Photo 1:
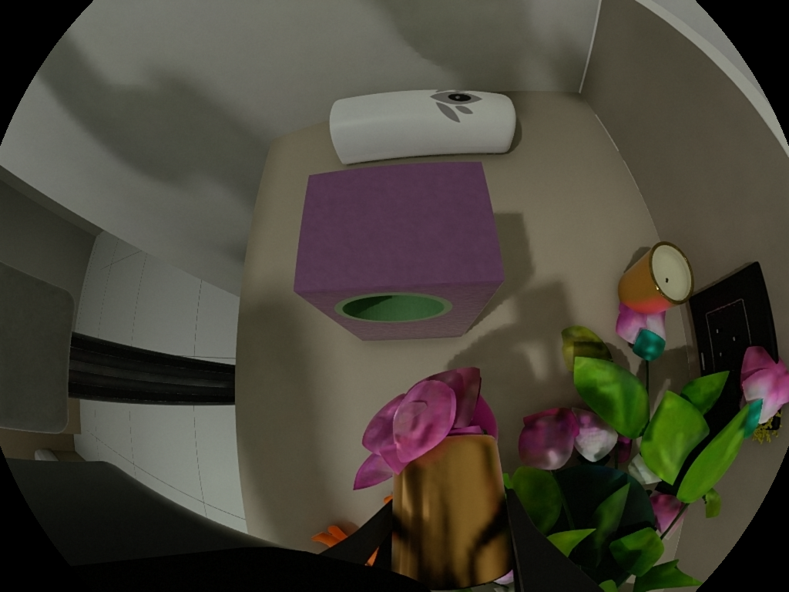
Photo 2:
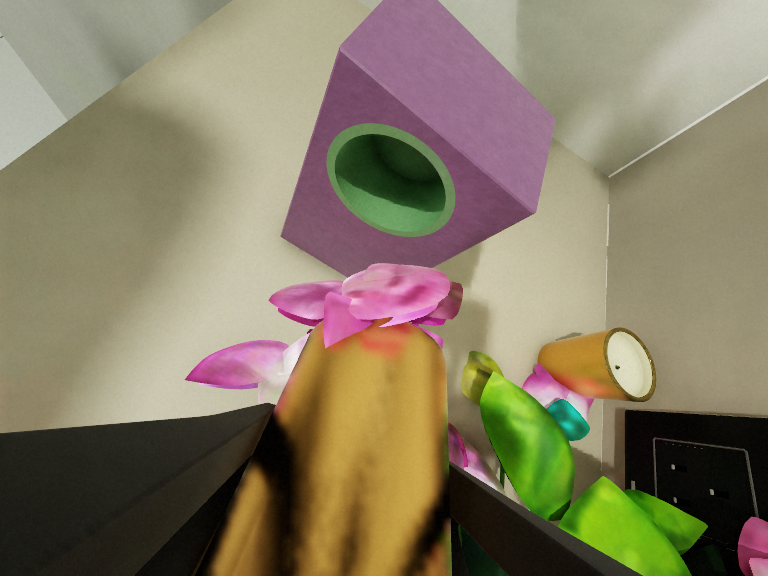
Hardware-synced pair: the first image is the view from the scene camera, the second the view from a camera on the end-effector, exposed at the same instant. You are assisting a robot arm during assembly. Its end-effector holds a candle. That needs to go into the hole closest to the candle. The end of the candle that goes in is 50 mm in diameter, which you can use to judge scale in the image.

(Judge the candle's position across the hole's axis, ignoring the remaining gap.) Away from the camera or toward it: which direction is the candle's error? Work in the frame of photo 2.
Away from the camera.
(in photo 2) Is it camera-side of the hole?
No.
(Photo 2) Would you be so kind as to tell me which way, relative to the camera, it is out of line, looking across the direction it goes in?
Away from the camera
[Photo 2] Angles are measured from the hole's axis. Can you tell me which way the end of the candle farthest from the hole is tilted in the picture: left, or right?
Right
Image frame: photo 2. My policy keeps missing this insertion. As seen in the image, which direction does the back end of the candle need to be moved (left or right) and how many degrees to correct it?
Left, 7 degrees
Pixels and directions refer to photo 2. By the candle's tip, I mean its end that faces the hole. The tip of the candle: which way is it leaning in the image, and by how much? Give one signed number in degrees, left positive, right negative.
7°
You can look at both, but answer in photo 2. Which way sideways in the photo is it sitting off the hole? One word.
right
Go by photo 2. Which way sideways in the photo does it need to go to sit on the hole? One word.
left
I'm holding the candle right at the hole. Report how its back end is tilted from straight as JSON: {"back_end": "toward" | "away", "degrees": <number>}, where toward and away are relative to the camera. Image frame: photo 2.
{"back_end": "toward", "degrees": 19}
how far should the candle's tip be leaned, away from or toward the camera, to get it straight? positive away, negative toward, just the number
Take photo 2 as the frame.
-19°
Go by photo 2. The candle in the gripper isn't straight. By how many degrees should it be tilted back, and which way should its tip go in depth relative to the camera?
19°, tip toward the camera
